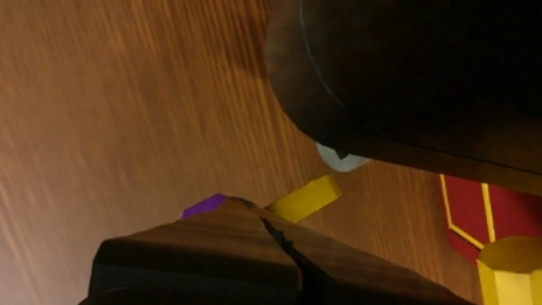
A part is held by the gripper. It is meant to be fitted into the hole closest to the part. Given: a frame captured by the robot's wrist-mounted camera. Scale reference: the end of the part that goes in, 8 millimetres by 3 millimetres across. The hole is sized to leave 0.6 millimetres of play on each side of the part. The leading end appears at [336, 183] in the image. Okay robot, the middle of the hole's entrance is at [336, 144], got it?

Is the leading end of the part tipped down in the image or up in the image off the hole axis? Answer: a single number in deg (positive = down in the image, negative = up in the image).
-1
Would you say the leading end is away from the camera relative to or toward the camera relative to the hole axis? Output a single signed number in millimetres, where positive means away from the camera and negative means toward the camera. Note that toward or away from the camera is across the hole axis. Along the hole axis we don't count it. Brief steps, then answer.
Leading end at [336, 183], hole at [336, 144]
Gap along the axis ≈ 0.5 mm
Pushed straight in, it lands at [337, 182]
Its miss has a component of 17.3 px away from the camera
Scale that way ≈ 2.32 px/mm
Offset = 17.3 / 2.32 = 7.5 mm
Answer: 7.5
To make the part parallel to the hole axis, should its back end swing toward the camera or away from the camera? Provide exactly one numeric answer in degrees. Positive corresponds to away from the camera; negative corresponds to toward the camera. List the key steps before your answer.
Leading end at [336, 183]
20 mm back along its center line: [283, 213]
If it were straight, that would be at [288, 209]
The difference has a component of 7.6 px away from the camera
At about 2.08 px/mm, that's 7.6 / 2.08 = 3.7 mm
Its back end leans asin(3.7 / 20) = 11° that way, so its leading end points toward the camera
Answer: -11
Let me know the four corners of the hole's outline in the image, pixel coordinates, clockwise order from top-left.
[325, 133], [333, 127], [349, 155], [340, 160]
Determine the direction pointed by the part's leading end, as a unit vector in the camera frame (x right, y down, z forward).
[0.80, -0.41, 0.44]
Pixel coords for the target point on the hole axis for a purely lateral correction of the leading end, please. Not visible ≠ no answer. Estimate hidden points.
[335, 144]
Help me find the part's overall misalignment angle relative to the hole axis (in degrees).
11°
